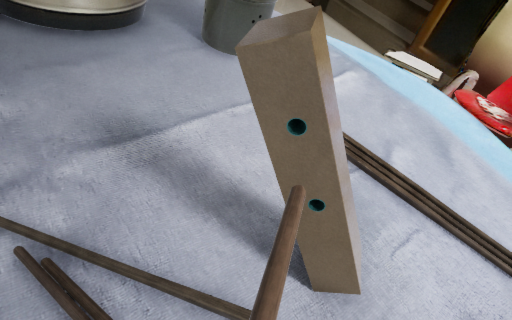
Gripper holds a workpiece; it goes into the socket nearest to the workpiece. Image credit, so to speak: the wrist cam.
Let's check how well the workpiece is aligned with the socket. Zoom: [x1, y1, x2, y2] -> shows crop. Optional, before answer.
[230, 110, 420, 300]
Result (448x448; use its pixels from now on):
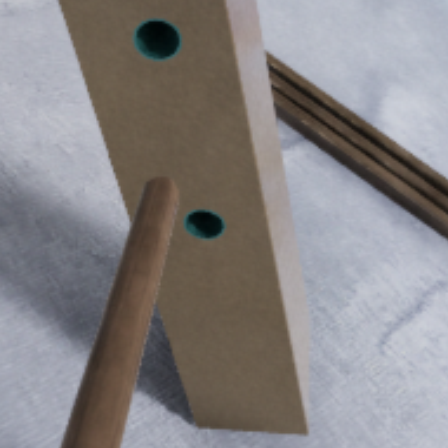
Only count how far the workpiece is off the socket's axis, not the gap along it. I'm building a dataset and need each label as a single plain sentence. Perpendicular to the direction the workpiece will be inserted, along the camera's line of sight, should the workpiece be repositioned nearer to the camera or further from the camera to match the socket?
It should be repositioned further from the camera.
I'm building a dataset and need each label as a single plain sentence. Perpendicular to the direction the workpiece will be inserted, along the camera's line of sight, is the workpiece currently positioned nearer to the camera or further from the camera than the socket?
It is positioned nearer to the camera.
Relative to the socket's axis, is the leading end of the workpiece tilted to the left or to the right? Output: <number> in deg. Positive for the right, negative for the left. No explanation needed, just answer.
+2
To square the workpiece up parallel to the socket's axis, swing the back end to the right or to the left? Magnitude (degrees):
Right, 2 degrees
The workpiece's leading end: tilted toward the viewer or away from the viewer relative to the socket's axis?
Away
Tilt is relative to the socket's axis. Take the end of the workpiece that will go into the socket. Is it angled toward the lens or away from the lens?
Away from the lens
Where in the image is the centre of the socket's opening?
(157, 40)
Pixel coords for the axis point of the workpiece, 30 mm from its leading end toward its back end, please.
(106, 390)
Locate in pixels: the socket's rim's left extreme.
(135, 34)
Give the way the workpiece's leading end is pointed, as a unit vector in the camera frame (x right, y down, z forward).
[0.28, -0.55, 0.79]
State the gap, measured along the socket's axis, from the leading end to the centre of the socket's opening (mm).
34.8 mm
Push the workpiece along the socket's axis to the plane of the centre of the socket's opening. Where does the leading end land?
(196, 37)
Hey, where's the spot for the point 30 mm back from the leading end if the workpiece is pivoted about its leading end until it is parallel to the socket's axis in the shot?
(114, 403)
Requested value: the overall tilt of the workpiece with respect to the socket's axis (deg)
4 degrees
